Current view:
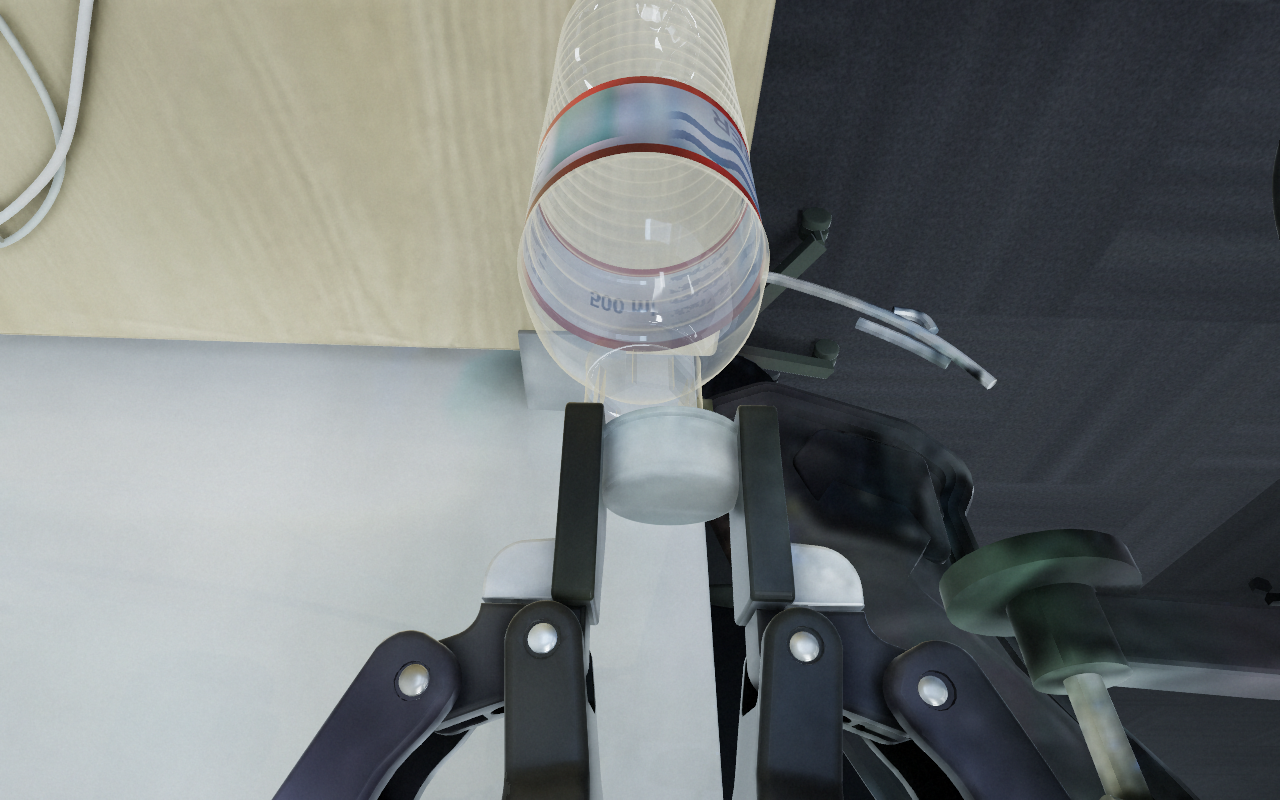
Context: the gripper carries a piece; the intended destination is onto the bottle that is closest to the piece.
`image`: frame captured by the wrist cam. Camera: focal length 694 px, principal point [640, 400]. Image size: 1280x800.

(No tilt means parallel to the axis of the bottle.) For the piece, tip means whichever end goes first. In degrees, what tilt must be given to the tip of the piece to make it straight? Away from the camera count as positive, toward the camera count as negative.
+9.7°
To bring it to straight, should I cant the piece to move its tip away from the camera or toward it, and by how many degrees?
Tip away from the camera, 9.7°
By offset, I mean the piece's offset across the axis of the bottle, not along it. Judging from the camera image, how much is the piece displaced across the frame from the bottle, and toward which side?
5.3 mm toward the right
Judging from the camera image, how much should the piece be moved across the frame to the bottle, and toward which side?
5.3 mm toward the left
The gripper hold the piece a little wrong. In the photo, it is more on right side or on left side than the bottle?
Right side
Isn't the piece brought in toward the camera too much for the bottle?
Yes
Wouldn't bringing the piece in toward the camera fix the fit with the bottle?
No
